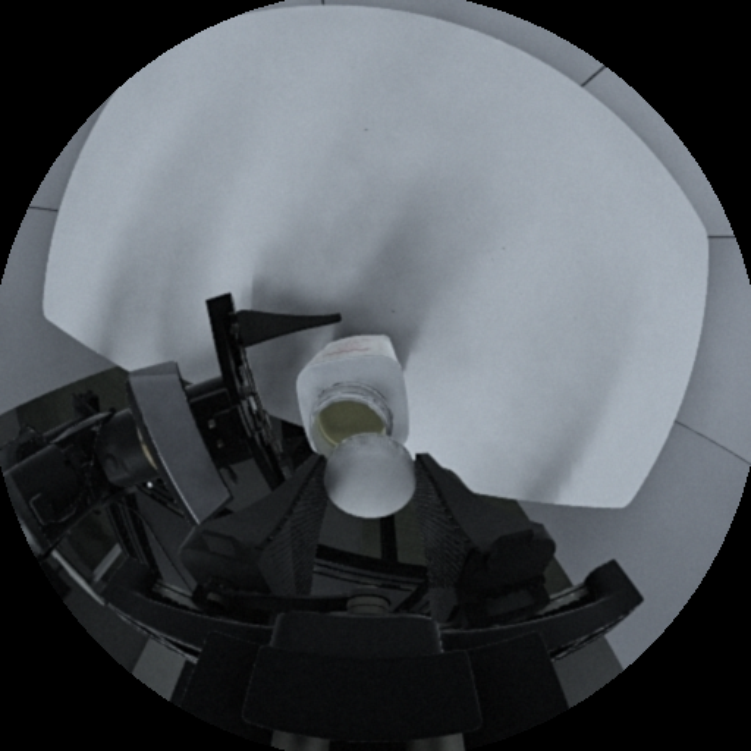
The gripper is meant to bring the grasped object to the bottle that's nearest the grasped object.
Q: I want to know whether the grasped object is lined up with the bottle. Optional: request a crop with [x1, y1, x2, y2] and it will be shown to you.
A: [270, 370, 480, 580]
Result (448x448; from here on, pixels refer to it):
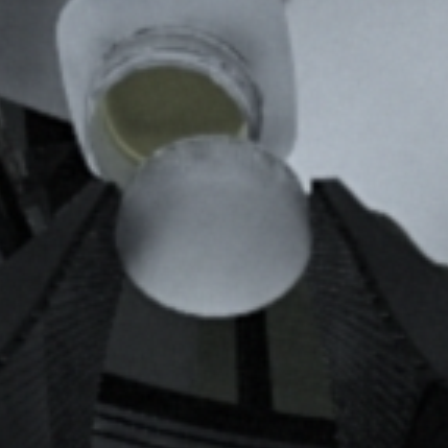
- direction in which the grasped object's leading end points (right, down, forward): [-0.01, -0.23, 0.97]
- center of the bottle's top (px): (168, 140)
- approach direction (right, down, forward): [0.00, -0.26, 0.97]
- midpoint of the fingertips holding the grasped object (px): (214, 217)
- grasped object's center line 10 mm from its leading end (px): (214, 245)
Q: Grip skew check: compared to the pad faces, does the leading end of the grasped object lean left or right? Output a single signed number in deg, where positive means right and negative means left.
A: 0
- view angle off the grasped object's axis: 34 degrees
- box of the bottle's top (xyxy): [83, 59, 255, 211]
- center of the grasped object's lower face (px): (214, 217)
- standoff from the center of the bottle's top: 3 mm
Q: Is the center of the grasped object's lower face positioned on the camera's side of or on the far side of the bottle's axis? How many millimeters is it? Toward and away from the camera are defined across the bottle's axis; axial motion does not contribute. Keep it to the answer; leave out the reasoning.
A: far side, 16 mm
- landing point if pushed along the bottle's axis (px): (214, 210)
